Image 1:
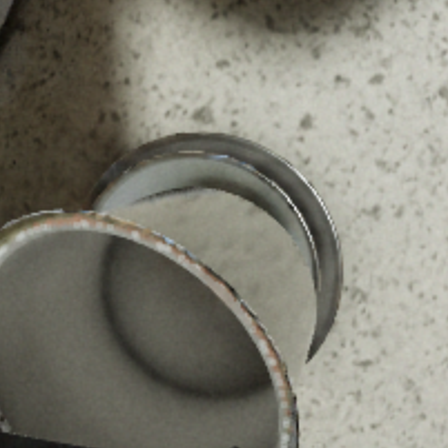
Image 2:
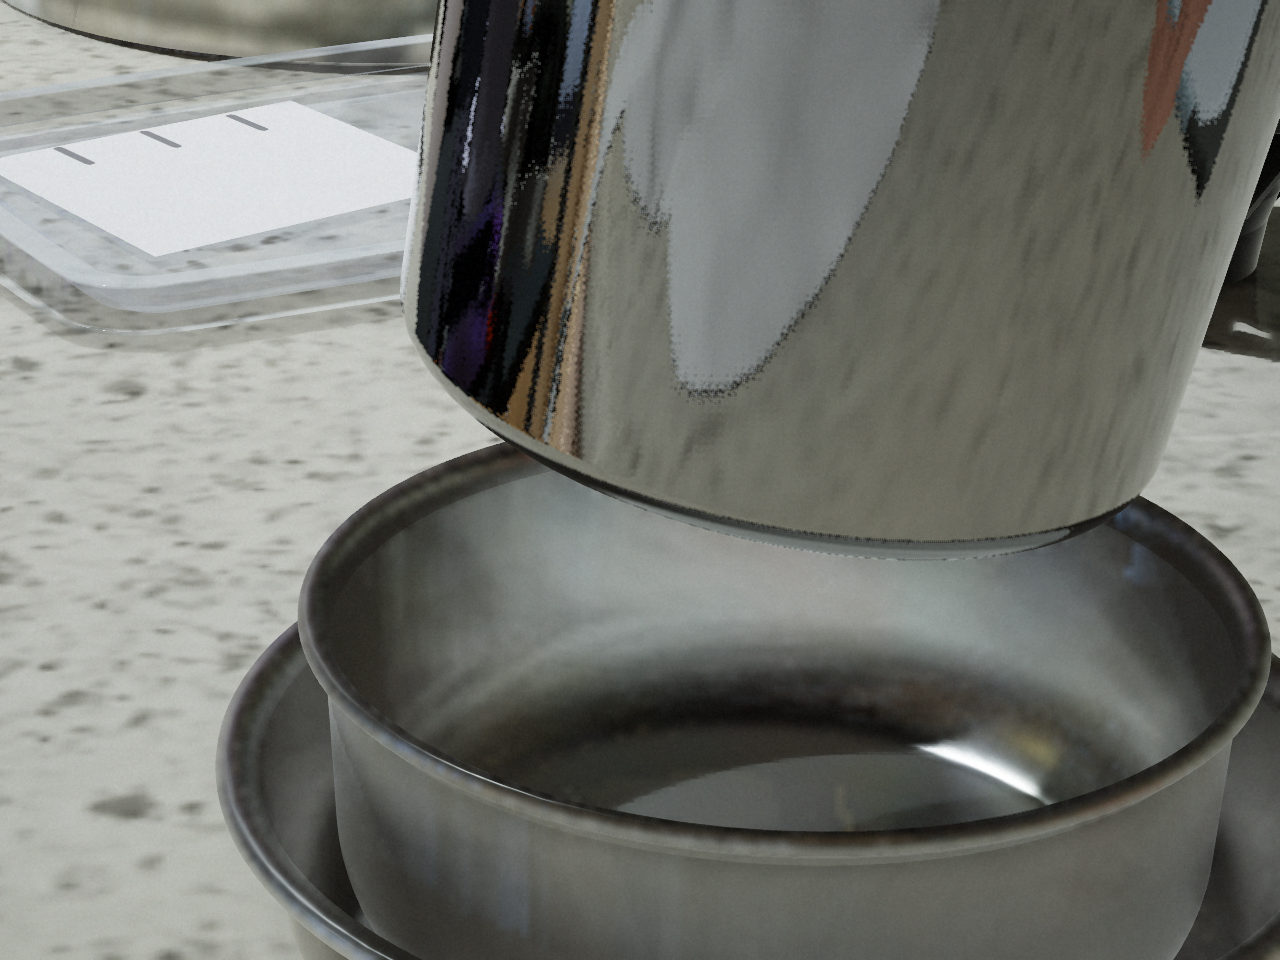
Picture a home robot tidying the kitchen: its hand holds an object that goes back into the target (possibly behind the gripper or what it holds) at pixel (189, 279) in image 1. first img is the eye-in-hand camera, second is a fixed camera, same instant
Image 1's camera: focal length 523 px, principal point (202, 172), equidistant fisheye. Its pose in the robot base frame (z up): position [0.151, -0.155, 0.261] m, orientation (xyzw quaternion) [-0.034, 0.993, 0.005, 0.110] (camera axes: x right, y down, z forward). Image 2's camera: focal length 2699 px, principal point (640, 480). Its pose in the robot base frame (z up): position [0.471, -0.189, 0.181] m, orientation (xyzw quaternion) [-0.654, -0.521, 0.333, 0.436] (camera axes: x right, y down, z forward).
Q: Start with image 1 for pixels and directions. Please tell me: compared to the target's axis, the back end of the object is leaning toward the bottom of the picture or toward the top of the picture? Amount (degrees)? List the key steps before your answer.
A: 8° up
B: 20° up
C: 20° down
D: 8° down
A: Leading end at (202, 299)
50 mm back along its center line: (146, 356)
If it were straight, that would be at (165, 337)
The difference has a component of 20.9 px toward the bottom of the picture
At about 3.08 px/mm, that's 20.9 / 3.08 = 6.8 mm
Its back end leans asin(6.8 / 50) = 8° that way, so its leading end points toward the top of the picture
Answer: D
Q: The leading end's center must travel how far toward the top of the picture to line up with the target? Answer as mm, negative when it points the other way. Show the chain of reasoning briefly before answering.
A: Leading end at (202, 299), target at (189, 279)
Gap along the axis ≈ 22.9 mm
Pushed straight in, it lands at (213, 286)
Its miss has a component of 5.6 px toward the bottom of the picture
Scale that way ≈ 2.24 px/mm
Offset = 5.6 / 2.24 = 2.5 mm
Answer: 2.5
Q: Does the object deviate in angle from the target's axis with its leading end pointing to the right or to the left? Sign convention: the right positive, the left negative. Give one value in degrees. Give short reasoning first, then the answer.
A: Leading end at (202, 299)
50 mm back along its center line: (146, 356)
If it were straight, that would be at (165, 337)
The difference has a component of 19.7 px to the left
At about 3.19 px/mm, that's 19.7 / 3.19 = 6.2 mm
Its back end leans asin(6.2 / 50) = 7° that way, so its leading end points to the right
Answer: 7
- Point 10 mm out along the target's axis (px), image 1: (184, 284)
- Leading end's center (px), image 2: (778, 372)
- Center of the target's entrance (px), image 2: (781, 590)
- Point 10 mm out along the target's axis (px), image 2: (785, 512)
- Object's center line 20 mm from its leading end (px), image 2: (815, 215)
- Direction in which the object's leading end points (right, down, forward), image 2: [-0.19, 0.87, 0.46]
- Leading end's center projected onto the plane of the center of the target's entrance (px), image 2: (770, 551)
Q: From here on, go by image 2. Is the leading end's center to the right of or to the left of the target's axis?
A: Left
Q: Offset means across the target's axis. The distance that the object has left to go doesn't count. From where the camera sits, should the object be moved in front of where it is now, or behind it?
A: in front
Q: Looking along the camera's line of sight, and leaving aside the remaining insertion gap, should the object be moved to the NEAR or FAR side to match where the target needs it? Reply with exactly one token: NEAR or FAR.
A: NEAR
